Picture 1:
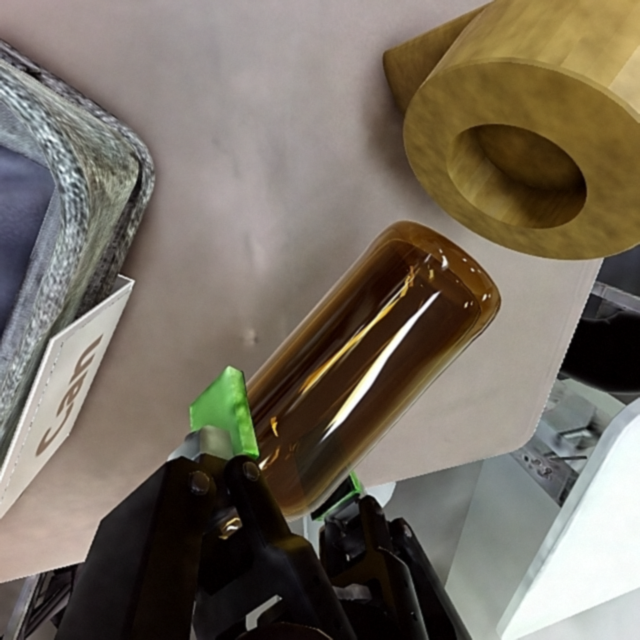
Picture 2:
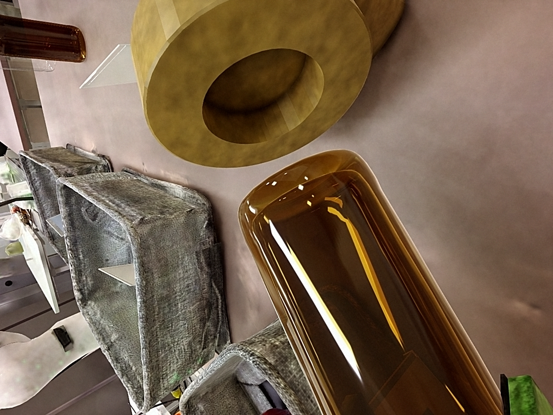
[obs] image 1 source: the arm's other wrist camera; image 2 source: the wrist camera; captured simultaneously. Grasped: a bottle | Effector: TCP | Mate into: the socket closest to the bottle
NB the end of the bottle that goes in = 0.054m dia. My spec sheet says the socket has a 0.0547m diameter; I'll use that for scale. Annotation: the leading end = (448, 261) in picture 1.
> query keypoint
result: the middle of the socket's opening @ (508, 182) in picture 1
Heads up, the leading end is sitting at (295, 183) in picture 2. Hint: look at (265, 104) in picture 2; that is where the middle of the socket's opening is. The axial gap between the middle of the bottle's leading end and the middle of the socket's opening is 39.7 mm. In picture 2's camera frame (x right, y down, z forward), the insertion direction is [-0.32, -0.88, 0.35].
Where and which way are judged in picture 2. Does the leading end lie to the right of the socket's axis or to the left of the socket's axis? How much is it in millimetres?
left, 0.7 mm

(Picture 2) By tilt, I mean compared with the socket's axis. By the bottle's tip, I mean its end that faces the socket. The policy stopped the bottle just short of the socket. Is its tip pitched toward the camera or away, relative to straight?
Its tip is pitched toward the camera.

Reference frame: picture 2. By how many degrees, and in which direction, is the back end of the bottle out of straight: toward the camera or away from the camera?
7°, away from the camera

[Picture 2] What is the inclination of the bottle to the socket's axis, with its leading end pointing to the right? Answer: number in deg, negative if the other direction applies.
-4

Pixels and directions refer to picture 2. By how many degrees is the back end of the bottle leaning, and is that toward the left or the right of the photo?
4°, toward the right.

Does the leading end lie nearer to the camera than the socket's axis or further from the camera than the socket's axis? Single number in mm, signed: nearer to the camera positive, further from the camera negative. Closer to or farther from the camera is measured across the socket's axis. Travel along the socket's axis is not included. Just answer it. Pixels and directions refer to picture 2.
-0.4

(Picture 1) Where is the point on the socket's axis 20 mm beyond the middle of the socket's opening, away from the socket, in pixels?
(478, 222)

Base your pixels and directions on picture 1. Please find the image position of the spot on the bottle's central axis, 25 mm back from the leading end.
(403, 310)

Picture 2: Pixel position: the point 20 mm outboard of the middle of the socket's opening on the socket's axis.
(280, 141)

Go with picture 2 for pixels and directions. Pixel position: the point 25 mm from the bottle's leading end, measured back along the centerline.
(324, 241)

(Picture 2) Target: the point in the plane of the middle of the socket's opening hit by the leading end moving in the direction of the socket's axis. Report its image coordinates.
(263, 105)

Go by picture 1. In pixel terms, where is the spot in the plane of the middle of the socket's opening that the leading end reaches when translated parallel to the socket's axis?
(507, 180)
